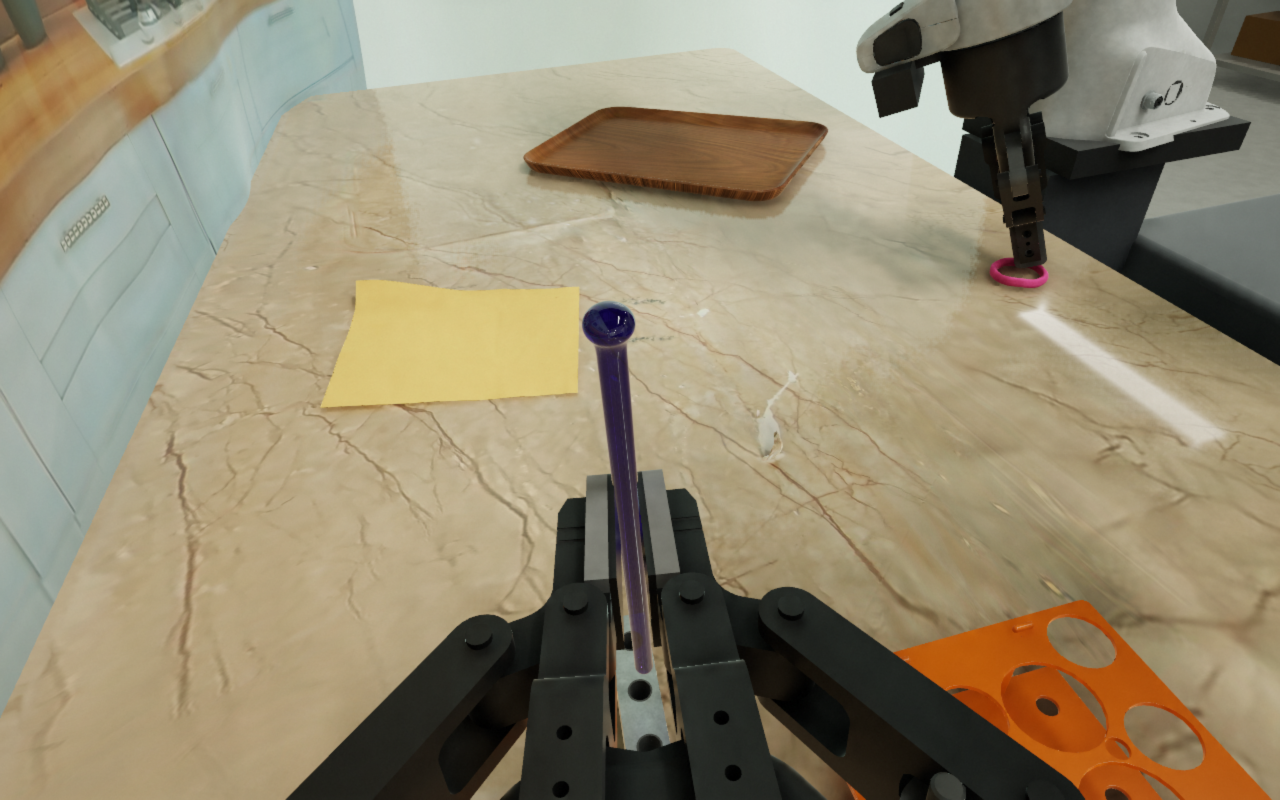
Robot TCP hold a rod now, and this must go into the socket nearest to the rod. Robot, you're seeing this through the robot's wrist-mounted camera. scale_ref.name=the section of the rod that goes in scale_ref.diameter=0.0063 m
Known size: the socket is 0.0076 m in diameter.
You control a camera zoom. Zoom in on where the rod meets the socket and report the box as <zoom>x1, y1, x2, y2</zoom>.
<zoom>570, 590, 710, 730</zoom>
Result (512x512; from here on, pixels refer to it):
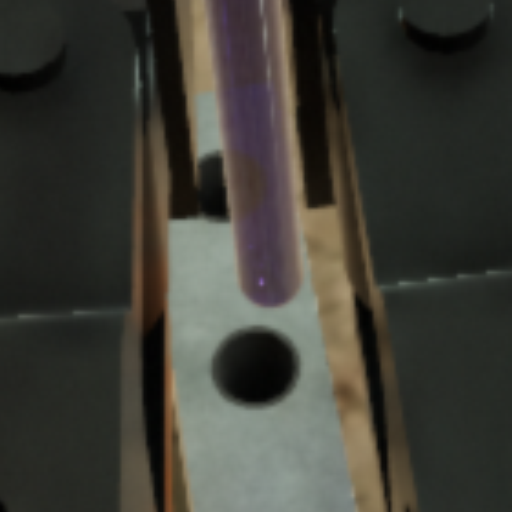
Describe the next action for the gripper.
Tilt the rod's back end 10.1° further from the camera, pivoting on its leading end. Move the rod 2.2 mm to the left. Then slide it straight in.
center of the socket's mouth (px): (256, 366)
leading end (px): (271, 285)
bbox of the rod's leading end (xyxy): [242, 257, 300, 314]
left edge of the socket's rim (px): (217, 370)
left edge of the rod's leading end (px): (242, 288)
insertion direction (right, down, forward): [0.05, 0.80, 0.60]
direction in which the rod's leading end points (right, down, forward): [0.05, 0.68, 0.73]
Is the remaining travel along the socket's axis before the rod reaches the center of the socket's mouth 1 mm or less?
no
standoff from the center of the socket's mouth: 13.1 mm
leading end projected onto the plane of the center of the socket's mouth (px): (278, 362)
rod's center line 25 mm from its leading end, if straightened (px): (257, 123)
